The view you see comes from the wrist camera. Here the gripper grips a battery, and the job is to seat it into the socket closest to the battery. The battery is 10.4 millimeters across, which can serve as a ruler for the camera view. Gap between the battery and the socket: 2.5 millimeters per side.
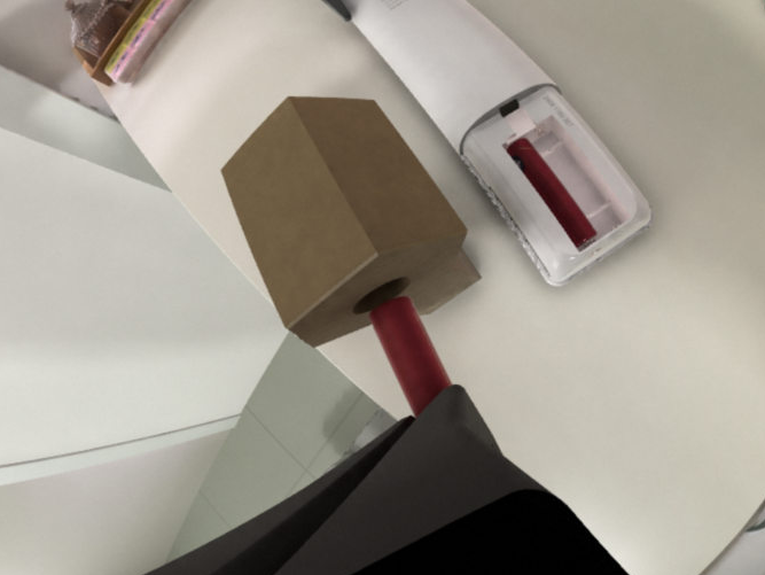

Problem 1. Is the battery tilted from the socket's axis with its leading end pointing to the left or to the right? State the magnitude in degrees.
Right, 6°
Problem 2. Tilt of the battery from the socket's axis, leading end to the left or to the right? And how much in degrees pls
Right, 6°
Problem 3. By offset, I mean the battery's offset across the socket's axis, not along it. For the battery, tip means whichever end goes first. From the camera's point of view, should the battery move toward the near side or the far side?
Toward the far side.
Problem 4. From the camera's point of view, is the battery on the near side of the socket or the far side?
The near side.
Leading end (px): [388, 304]
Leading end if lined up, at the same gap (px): [388, 306]
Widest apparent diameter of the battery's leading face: 46 px
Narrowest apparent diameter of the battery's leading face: 11 px
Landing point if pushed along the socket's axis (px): [381, 293]
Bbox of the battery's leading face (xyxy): [366, 293, 409, 315]
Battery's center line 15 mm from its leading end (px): [417, 366]
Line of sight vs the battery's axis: 77°
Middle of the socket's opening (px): [382, 295]
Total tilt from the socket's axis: 6°
